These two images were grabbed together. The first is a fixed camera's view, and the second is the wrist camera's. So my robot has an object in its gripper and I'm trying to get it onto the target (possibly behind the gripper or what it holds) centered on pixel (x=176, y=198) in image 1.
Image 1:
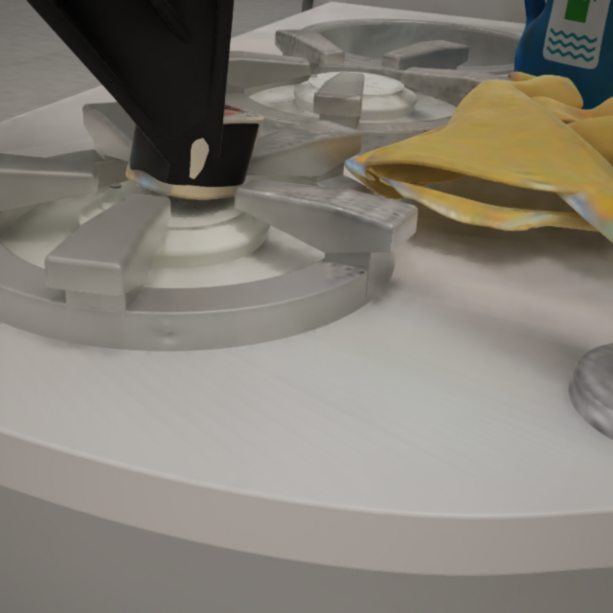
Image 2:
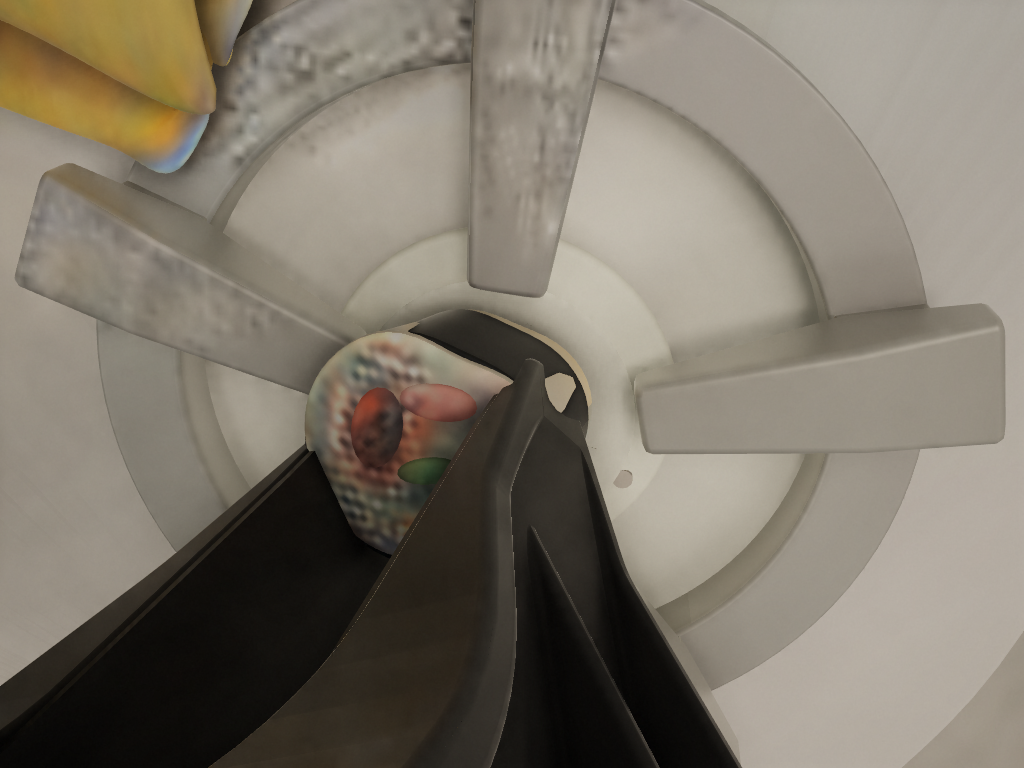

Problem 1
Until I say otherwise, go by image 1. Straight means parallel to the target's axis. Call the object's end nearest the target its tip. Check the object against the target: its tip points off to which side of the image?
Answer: Left
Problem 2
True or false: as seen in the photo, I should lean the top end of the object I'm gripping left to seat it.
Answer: True
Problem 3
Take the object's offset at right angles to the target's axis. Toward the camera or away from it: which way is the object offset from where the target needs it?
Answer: Toward
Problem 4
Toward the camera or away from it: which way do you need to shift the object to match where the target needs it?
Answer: Away
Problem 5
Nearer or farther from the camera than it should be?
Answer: nearer
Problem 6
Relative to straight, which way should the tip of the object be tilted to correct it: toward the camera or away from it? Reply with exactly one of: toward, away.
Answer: away
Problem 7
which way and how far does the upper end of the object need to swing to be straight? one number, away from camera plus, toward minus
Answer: -7°
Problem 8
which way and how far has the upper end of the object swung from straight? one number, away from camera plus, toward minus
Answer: +7°
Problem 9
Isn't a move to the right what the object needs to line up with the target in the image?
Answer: No
